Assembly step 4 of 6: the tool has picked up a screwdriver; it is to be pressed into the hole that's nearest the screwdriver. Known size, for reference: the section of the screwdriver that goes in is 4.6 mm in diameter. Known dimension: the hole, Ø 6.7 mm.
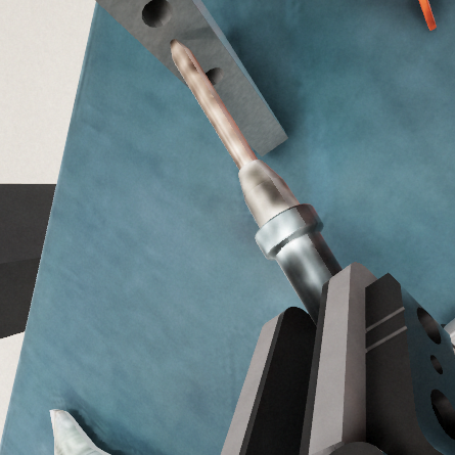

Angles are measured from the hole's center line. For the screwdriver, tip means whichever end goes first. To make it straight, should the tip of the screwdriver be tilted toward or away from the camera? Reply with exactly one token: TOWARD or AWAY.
TOWARD

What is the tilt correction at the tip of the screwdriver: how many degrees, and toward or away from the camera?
5° toward the camera

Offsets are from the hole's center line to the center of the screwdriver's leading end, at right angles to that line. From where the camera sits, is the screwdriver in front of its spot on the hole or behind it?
behind

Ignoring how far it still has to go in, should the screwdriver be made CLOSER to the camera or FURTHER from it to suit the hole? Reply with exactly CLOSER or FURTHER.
CLOSER

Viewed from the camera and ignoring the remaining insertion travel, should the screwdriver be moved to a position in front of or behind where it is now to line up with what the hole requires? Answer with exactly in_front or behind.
in_front
